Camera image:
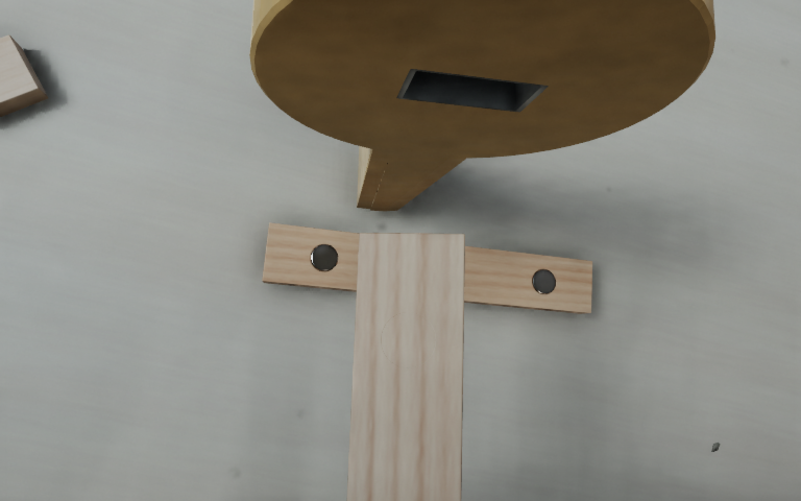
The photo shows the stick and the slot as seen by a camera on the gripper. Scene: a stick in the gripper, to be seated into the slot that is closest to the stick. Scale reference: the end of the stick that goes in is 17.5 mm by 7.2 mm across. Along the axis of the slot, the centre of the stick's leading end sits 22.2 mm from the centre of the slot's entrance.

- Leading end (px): (413, 236)
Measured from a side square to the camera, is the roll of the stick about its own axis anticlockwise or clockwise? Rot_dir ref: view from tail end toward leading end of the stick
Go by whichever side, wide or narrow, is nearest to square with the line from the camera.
Anticlockwise
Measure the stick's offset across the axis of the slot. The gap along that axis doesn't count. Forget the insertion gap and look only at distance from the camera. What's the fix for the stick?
Move it toward the camera.
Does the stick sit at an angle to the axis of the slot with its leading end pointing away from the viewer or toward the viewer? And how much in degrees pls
1° away
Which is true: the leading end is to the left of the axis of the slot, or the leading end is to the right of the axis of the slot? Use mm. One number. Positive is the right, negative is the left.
-9.0
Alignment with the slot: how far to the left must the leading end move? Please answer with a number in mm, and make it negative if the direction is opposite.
-9.0
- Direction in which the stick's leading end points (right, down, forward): [0.04, -0.99, 0.16]
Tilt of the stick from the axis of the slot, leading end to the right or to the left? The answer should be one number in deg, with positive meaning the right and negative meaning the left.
1
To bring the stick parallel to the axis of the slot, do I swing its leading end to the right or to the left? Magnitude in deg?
1° left
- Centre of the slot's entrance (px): (469, 92)
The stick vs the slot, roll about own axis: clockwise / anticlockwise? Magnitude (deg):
18° anticlockwise
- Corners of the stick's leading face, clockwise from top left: (358, 231), (465, 233), (465, 241), (366, 239)
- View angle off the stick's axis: 79°
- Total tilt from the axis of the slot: 1°
